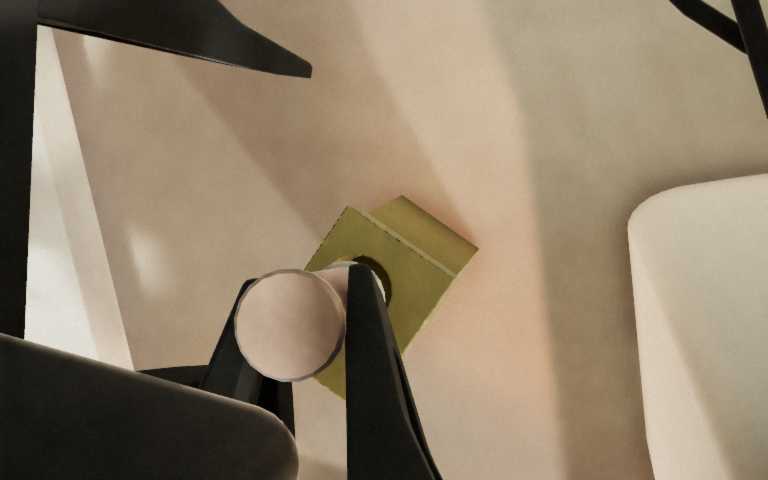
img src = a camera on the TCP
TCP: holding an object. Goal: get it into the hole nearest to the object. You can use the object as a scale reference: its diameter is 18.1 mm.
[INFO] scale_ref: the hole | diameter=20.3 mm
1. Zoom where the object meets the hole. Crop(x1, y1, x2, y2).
crop(240, 190, 460, 410)
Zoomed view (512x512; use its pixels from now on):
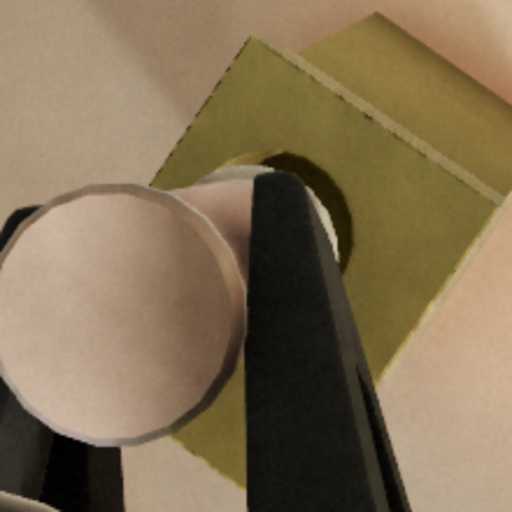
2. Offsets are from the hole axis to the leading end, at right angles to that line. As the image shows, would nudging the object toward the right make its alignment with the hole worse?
Yes
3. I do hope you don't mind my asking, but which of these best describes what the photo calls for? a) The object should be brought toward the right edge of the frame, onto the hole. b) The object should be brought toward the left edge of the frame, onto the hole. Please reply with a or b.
b
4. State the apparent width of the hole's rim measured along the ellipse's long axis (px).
169 px
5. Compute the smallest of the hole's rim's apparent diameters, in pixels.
164 px
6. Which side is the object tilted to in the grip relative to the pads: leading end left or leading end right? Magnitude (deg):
0 degrees
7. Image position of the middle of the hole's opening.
(269, 233)
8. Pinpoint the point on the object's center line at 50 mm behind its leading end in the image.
(121, 311)
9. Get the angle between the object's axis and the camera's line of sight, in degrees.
11 degrees
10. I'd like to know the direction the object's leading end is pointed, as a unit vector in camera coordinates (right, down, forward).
[0.13, 0.01, 0.99]
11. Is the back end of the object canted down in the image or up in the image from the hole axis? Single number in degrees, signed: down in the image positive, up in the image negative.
1
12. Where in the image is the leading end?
(250, 254)
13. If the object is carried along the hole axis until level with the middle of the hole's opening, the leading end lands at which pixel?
(295, 237)
